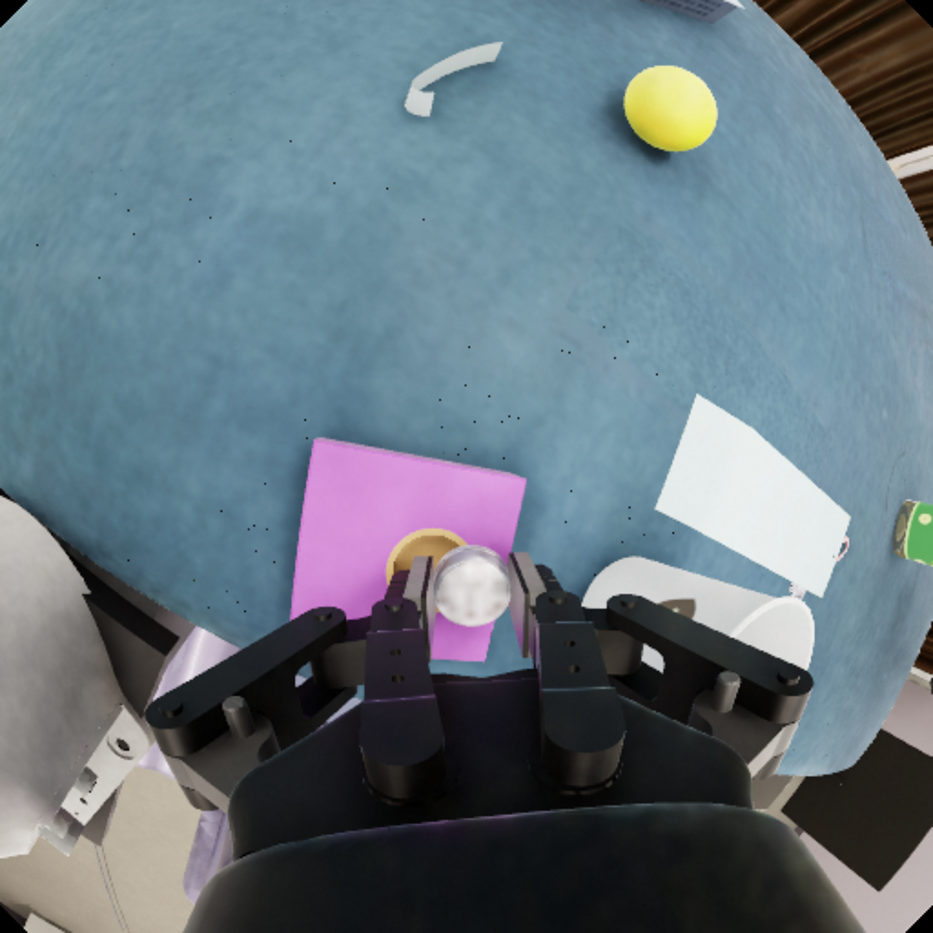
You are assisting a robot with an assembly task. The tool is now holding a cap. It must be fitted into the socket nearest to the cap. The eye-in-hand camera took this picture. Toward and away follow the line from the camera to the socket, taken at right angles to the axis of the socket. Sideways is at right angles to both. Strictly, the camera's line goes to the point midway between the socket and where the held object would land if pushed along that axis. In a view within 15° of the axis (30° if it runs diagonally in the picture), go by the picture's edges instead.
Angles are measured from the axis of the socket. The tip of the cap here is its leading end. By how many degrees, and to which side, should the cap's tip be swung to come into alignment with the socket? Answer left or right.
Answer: 12.9 degrees, left
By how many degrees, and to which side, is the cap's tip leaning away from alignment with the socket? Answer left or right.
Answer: 12.9 degrees, right
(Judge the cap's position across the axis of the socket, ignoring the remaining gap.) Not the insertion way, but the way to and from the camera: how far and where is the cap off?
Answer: 8 mm too far from the camera
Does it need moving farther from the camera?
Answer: No.
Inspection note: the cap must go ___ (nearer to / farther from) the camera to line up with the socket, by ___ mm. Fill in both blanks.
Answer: Nearer to, 8 mm
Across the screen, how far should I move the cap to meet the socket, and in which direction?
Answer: 11 mm to the left
